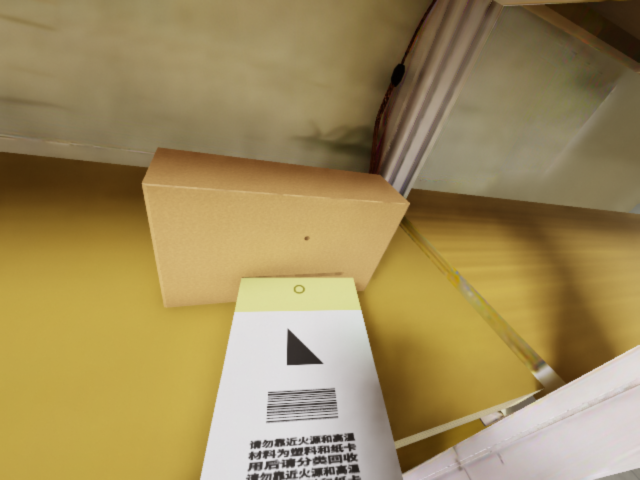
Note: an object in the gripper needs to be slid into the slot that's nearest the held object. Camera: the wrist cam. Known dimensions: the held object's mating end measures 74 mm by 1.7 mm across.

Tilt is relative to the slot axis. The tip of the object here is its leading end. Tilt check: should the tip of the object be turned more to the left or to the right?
left
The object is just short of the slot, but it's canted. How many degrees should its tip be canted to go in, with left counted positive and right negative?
+12°
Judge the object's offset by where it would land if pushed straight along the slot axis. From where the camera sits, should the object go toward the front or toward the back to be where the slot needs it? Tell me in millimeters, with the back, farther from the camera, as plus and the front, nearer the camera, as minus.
+9.2 mm
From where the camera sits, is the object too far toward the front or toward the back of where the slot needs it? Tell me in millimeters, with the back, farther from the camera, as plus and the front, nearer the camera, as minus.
-9.2 mm
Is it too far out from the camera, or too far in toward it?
Too far in toward the camera, 9.2 mm.
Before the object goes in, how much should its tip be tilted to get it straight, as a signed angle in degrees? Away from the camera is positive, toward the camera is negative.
-3°
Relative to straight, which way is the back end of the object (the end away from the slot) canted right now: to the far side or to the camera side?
Camera side
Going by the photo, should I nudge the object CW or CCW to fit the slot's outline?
Nudge it 9° CW.
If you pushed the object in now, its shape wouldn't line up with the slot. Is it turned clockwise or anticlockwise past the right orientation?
It's turned anticlockwise past it.
